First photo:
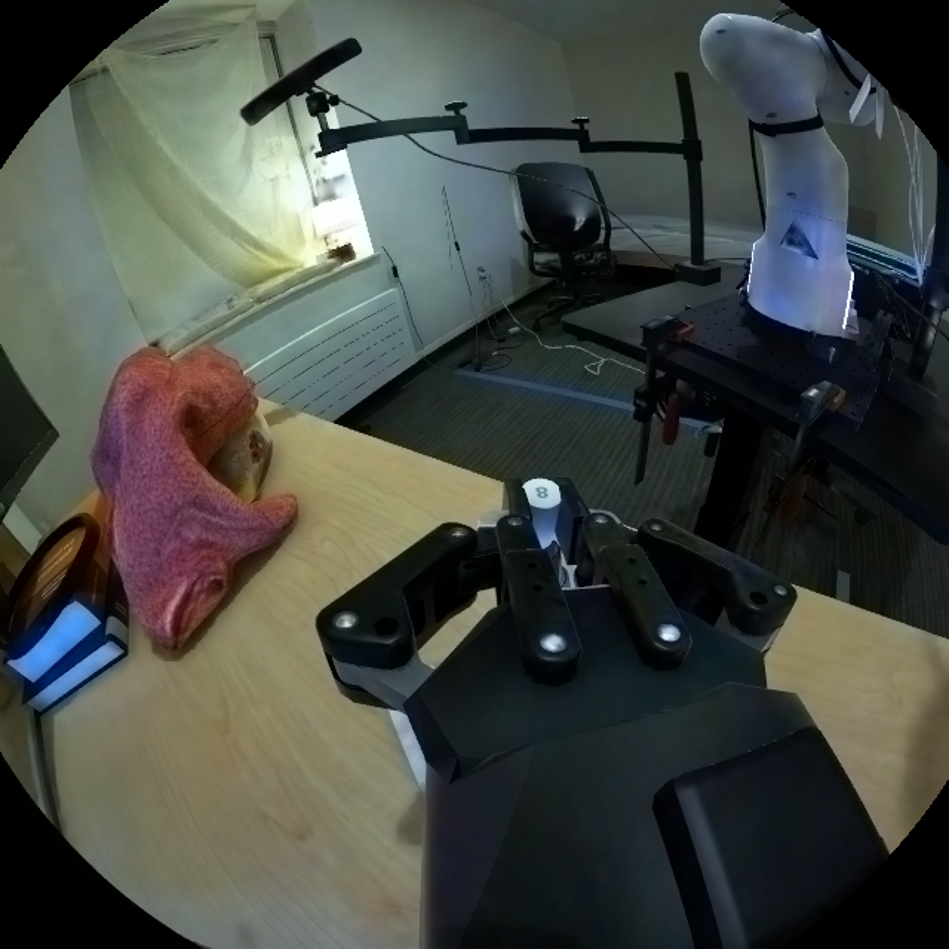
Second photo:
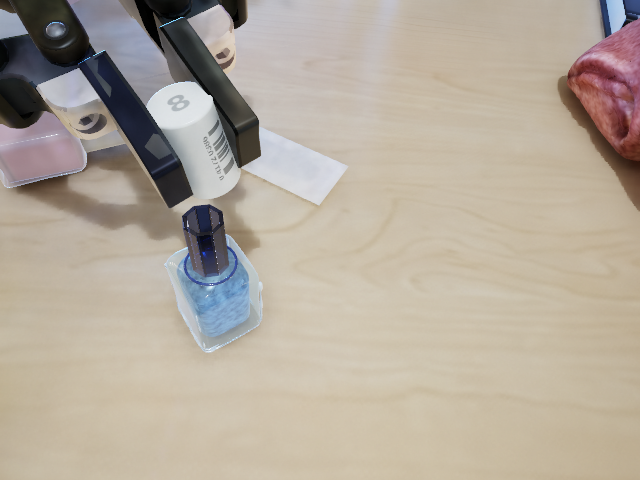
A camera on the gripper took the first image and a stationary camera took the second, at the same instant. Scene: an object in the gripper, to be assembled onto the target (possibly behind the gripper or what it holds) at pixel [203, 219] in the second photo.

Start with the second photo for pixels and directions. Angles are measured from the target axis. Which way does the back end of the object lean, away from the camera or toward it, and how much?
Toward the camera, 2 degrees.

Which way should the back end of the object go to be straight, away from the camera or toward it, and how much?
Away from the camera, 2 degrees.

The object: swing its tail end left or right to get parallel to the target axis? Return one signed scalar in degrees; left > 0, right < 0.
-12

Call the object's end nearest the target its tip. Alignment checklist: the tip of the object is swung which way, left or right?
right

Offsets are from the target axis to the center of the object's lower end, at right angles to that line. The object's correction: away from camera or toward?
Toward the camera.
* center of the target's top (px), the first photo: (546, 549)
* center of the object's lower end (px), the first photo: (533, 534)
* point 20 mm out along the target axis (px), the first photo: (544, 522)
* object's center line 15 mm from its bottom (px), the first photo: (538, 512)
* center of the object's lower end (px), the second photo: (211, 176)
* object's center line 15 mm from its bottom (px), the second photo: (194, 139)
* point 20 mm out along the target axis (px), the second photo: (194, 174)
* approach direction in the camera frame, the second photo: [-0.09, 0.61, 0.79]
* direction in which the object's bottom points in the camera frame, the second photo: [0.10, 0.54, 0.84]
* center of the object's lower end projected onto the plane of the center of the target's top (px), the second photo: (216, 209)
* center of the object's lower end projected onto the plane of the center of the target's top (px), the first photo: (536, 554)

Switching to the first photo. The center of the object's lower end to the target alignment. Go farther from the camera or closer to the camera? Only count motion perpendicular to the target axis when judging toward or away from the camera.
farther

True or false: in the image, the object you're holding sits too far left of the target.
True
